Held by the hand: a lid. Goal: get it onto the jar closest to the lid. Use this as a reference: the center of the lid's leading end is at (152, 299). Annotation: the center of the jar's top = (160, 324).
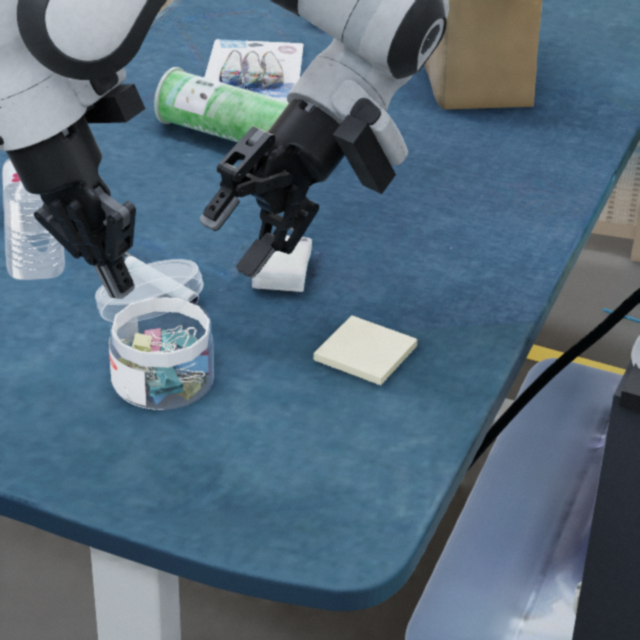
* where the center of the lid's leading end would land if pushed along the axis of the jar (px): (153, 319)
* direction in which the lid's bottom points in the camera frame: [0.25, 0.90, 0.37]
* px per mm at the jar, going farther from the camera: 0.6

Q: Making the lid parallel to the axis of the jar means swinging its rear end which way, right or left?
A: right
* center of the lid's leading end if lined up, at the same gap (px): (159, 304)

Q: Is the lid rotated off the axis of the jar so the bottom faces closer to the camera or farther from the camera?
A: closer

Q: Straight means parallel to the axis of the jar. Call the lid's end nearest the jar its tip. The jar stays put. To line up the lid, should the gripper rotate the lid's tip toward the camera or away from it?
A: Rotate the tip 15° away from the camera.
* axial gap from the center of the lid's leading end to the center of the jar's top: 23.6 mm

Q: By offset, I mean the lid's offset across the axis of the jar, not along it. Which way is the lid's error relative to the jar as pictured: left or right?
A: Left

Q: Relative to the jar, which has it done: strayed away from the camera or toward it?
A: away

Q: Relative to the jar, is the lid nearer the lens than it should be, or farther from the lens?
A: Farther
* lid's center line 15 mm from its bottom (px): (147, 284)
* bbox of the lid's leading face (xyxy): [100, 276, 203, 323]
